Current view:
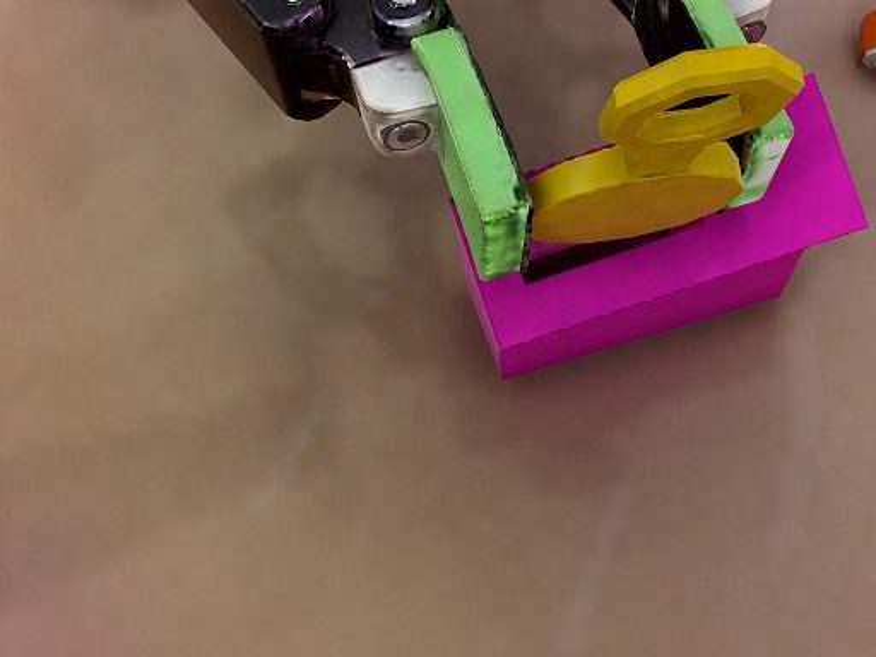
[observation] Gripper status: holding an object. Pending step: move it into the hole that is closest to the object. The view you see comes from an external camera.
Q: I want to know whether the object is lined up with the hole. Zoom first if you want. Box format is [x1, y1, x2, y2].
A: [350, 0, 710, 360]
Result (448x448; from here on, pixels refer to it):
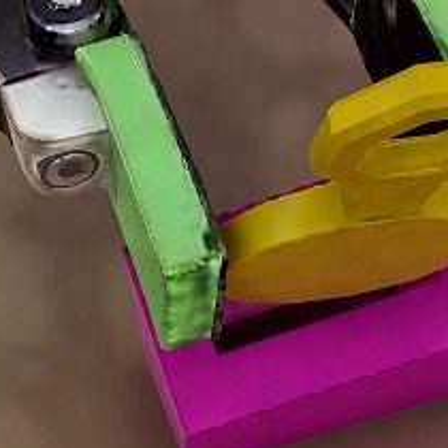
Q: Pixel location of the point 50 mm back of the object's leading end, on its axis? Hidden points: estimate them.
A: [414, 152]
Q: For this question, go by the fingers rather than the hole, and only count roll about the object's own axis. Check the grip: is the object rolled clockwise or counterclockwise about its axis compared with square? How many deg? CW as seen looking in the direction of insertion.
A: clockwise, 10.3 deg
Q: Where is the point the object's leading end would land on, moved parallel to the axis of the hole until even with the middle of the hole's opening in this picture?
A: [313, 285]
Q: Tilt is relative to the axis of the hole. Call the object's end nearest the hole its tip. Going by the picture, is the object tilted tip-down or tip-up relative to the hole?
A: tip-down
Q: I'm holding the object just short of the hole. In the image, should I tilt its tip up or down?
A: Up
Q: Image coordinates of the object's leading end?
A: [316, 281]
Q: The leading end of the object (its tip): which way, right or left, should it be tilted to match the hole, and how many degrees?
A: Right, 4.6°
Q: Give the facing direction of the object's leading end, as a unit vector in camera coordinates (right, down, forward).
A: [-0.02, 0.16, 0.99]
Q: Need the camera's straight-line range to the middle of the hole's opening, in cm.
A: 17.2 cm
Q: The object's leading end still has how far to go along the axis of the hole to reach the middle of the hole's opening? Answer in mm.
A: Hard to tell when looking along the axis: probably 0 to 17 mm. A look from the side would help.
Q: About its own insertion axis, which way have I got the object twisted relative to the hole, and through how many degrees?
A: Clockwise, through 10.6 degrees.
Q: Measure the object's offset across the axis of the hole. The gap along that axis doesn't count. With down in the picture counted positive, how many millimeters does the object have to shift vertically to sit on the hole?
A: 1.9 mm
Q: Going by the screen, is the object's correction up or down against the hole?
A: The correction is down on the screen.
